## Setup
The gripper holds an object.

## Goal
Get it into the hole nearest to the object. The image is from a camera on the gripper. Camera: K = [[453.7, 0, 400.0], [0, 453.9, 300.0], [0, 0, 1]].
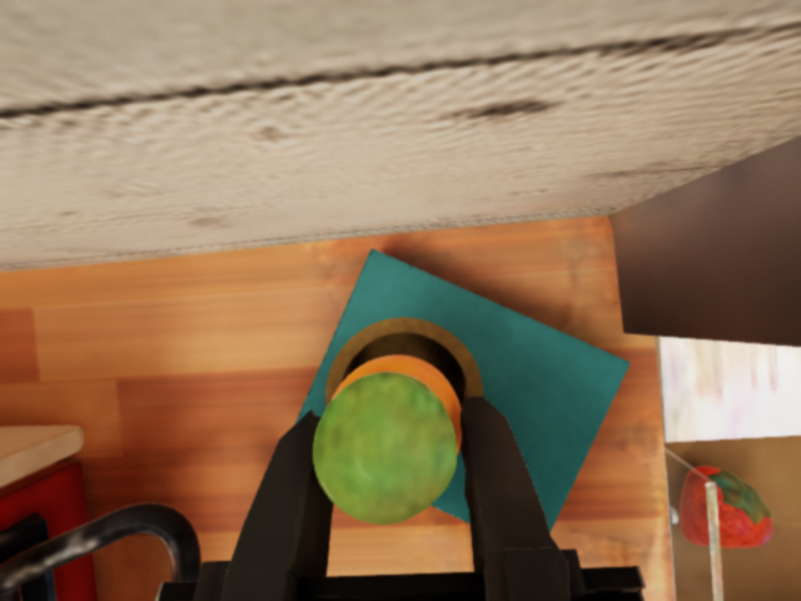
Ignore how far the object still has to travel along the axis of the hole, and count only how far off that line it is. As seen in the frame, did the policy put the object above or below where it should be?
Below

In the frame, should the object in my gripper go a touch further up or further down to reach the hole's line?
up

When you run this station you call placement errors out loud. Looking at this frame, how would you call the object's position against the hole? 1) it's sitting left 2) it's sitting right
1

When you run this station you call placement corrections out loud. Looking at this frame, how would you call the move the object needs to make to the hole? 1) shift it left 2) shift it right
2

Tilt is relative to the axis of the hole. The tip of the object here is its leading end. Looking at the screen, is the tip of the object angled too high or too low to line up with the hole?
Too low

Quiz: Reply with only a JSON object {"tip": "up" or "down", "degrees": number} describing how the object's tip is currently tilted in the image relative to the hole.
{"tip": "down", "degrees": 5.7}

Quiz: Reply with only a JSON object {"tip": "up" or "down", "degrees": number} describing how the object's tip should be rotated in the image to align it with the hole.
{"tip": "up", "degrees": 5.7}
